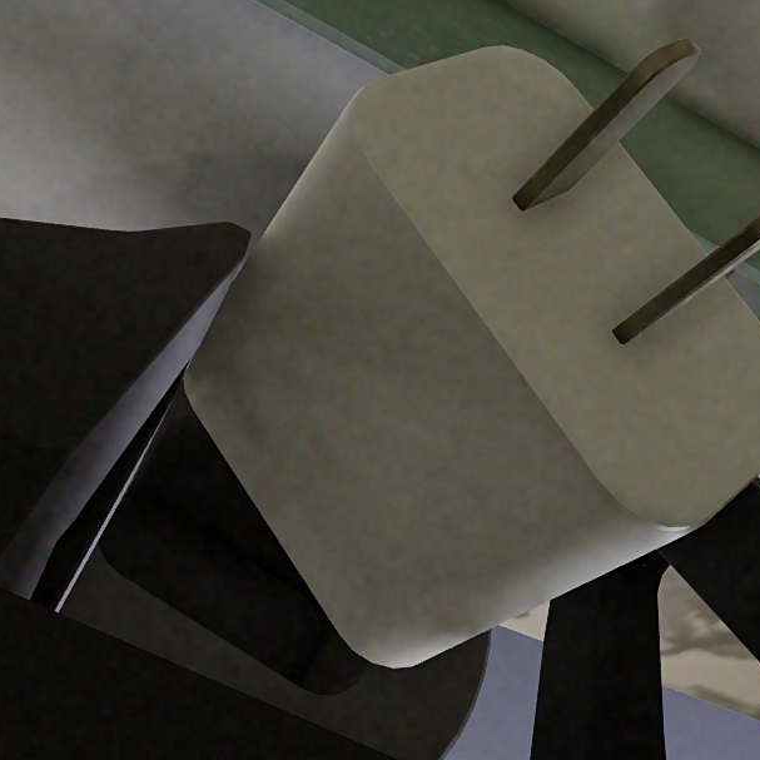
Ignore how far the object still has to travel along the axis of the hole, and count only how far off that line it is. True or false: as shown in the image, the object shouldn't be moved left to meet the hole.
True
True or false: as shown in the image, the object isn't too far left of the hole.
False
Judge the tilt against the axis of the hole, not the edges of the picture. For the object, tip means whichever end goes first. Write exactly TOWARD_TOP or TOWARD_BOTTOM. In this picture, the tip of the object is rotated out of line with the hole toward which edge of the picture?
TOWARD_TOP
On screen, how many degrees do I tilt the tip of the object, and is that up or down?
2°, down
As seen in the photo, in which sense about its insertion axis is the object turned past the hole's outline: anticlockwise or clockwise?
clockwise
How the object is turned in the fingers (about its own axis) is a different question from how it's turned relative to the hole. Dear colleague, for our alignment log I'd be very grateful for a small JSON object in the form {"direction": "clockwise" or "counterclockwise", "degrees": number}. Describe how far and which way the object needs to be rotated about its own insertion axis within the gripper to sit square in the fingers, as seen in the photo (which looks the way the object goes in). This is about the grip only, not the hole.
{"direction": "counterclockwise", "degrees": 35}
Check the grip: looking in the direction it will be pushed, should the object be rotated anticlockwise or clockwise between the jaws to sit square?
It should be rotated anticlockwise between the jaws.
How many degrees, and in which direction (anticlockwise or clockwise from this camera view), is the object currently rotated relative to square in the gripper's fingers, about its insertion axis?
35°, clockwise
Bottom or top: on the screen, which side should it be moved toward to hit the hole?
top
